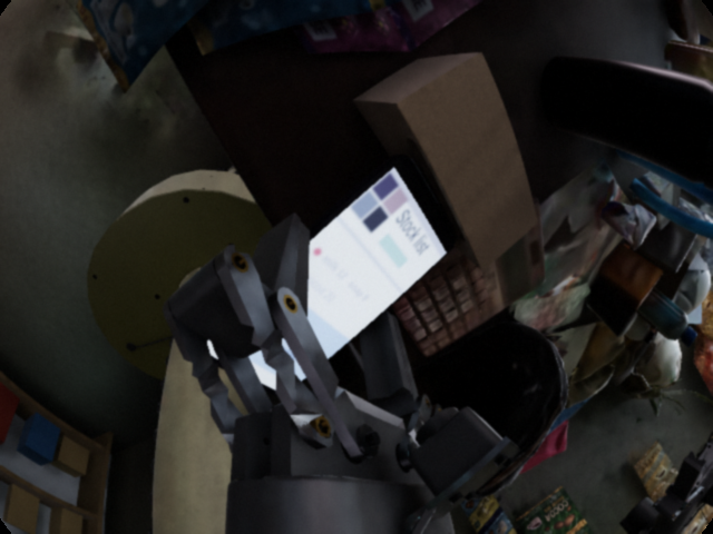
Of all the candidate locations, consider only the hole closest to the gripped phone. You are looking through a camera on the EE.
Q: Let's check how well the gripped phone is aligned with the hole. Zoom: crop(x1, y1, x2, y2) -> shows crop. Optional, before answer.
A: crop(160, 0, 540, 380)
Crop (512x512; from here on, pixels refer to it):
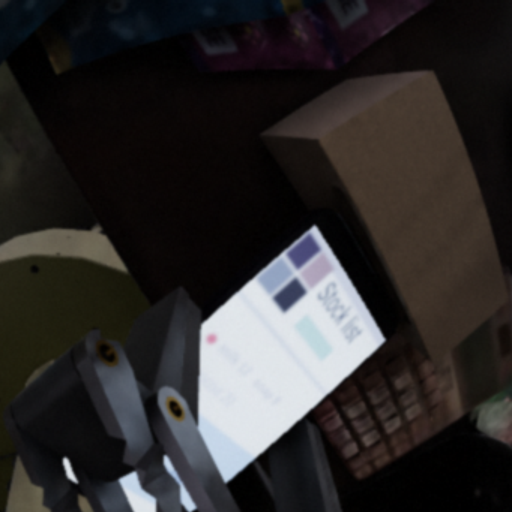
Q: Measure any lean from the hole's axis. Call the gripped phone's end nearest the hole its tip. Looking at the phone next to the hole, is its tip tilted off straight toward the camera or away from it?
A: Its tip is tilted off away from the camera.
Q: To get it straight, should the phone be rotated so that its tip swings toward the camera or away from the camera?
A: Toward the camera
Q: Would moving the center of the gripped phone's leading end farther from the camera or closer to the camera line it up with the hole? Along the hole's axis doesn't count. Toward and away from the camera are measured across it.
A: Closer
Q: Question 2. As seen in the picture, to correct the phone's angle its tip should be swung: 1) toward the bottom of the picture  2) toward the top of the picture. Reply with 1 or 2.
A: 1
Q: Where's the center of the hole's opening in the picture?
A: (376, 261)
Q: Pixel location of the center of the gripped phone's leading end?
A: (368, 267)
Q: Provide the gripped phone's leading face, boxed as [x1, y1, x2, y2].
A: [329, 205, 399, 320]
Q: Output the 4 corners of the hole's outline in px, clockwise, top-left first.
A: (327, 183), (341, 187), (413, 328), (400, 317)
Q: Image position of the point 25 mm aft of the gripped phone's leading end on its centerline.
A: (326, 306)
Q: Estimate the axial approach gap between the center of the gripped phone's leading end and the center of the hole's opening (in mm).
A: 2.1
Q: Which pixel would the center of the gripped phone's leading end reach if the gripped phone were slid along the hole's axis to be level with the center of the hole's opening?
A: (372, 264)
